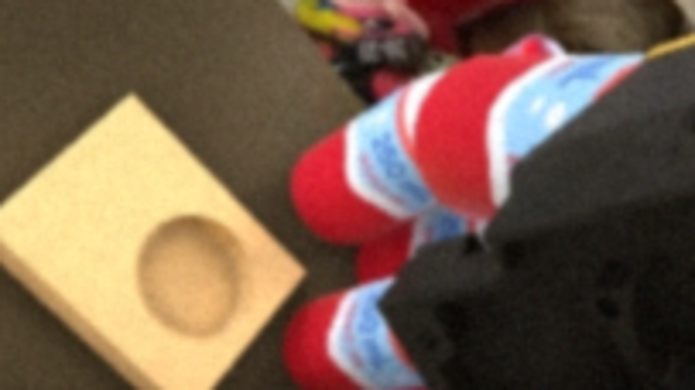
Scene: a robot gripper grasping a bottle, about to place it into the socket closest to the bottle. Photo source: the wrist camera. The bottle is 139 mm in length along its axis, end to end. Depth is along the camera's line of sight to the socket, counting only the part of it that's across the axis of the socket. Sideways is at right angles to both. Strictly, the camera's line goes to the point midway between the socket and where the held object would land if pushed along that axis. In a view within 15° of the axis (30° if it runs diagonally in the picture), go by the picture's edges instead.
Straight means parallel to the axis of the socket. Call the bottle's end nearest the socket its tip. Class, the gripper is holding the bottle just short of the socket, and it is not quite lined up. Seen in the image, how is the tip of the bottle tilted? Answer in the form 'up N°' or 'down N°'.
up 17°
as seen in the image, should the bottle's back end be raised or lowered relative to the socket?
it should be raised.
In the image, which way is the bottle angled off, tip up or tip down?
Tip up
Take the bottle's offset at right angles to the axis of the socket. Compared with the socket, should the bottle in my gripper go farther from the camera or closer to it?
It should go closer to the camera.
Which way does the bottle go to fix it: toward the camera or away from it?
Toward the camera, 22.8 mm.
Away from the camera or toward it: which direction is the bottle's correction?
Toward the camera.
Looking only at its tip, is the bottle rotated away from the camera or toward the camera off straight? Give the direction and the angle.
Away from the camera, 22°
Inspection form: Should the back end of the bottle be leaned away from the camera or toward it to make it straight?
The back end should be leaned 22° away from the camera.
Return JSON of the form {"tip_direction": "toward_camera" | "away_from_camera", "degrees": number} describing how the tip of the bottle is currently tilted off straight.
{"tip_direction": "away_from_camera", "degrees": 22}
